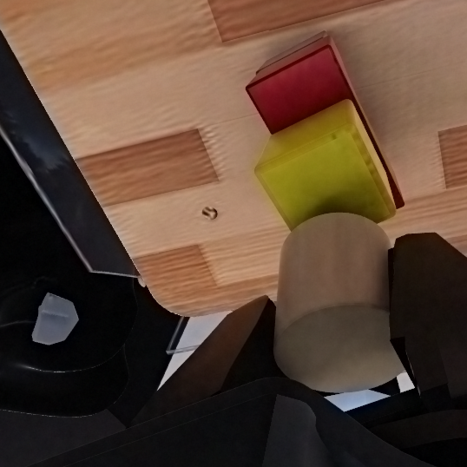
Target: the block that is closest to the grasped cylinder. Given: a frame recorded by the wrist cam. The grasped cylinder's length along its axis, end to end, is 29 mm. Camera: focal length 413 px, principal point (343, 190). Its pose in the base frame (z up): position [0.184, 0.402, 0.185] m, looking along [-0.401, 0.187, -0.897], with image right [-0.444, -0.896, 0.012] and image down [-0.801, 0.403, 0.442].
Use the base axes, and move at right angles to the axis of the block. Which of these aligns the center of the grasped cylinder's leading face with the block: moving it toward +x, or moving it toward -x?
+x
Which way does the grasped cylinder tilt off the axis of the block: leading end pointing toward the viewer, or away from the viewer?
toward
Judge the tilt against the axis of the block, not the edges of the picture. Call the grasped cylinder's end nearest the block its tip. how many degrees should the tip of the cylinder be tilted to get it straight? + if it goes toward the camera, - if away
-6°
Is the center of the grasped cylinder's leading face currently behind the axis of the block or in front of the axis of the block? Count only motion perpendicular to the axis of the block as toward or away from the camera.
behind
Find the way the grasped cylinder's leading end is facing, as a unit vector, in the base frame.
[0.13, 0.02, -0.99]
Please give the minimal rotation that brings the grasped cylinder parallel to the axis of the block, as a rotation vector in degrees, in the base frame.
[-1, 7, 0]
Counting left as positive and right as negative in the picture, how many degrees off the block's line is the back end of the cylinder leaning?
-4°
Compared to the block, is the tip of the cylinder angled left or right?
Left.
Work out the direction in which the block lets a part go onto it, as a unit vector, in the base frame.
[0.00, 0.00, -1.00]
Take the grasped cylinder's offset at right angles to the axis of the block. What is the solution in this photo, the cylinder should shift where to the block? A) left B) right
A
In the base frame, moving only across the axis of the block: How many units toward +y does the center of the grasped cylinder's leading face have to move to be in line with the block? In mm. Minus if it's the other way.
-3.8
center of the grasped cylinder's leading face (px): (336, 256)
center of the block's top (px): (326, 195)
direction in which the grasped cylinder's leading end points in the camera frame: [-0.08, -0.54, 0.84]
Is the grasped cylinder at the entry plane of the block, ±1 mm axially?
no
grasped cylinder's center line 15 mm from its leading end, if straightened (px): (336, 295)
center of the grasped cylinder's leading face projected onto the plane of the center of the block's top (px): (336, 239)
